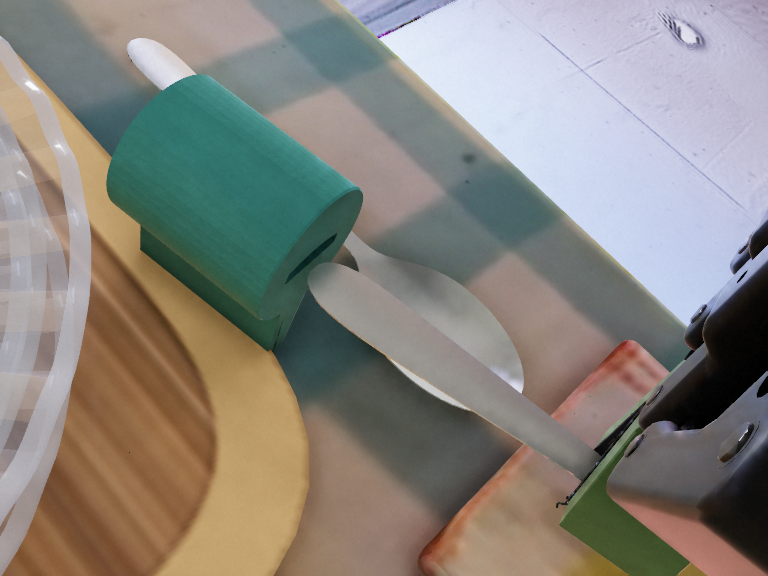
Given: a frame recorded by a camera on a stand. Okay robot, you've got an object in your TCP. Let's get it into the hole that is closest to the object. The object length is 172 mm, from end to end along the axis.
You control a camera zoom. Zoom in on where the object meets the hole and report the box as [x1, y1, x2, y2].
[220, 110, 550, 440]
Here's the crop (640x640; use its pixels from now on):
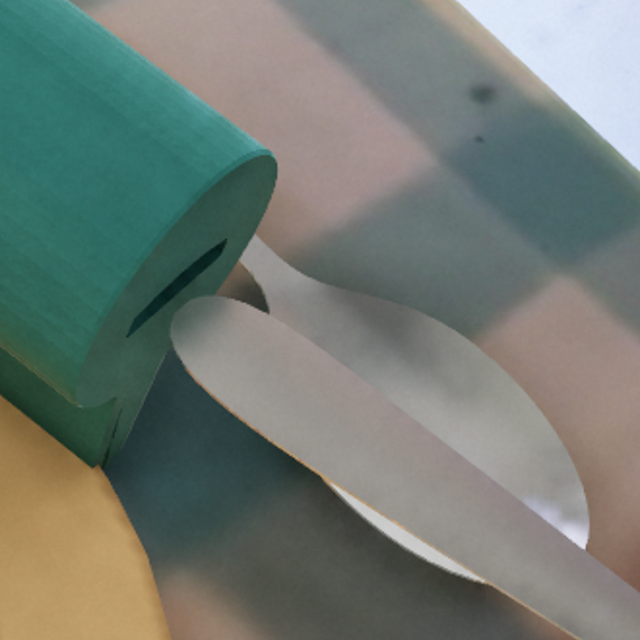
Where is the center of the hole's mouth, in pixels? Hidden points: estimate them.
(179, 283)
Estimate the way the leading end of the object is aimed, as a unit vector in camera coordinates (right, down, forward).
[-0.79, -0.59, 0.19]
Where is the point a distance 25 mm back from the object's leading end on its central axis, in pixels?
(347, 433)
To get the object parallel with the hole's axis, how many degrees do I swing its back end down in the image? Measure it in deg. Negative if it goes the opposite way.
0
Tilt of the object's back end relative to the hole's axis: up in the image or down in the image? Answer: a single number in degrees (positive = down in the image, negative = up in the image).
0
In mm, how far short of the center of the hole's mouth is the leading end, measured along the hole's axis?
3 mm
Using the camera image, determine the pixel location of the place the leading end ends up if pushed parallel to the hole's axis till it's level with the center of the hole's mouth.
(164, 294)
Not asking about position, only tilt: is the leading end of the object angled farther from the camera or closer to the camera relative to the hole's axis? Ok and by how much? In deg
2° farther
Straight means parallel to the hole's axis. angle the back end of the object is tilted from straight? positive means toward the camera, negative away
+2°
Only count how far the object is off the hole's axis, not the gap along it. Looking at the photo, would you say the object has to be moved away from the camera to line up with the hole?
Yes
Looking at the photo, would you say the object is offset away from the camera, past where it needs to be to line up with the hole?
No
